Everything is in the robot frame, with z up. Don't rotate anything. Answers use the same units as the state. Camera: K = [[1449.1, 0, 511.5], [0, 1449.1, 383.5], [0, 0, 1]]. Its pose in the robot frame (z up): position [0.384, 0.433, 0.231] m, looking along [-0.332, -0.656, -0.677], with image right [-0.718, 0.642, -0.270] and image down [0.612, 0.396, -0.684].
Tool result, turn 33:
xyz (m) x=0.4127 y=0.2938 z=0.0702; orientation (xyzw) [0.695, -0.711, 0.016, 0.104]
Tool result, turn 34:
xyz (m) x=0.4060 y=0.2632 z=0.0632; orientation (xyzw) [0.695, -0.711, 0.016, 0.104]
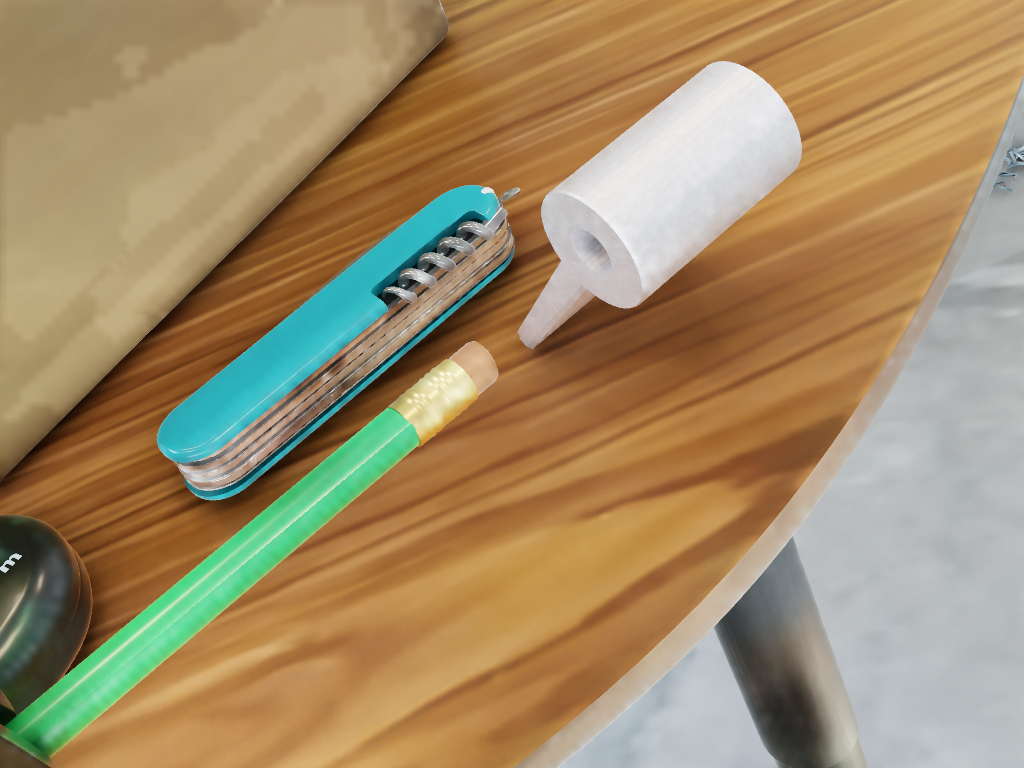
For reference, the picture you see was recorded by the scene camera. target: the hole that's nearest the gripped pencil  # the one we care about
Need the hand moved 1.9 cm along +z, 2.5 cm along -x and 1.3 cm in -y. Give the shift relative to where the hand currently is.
x=-0.0250 y=-0.0130 z=0.0190
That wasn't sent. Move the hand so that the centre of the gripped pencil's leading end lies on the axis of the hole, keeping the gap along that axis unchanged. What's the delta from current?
x=0.0000 y=0.0002 z=0.0037
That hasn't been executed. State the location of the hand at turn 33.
x=0.4127 y=0.2938 z=0.0702
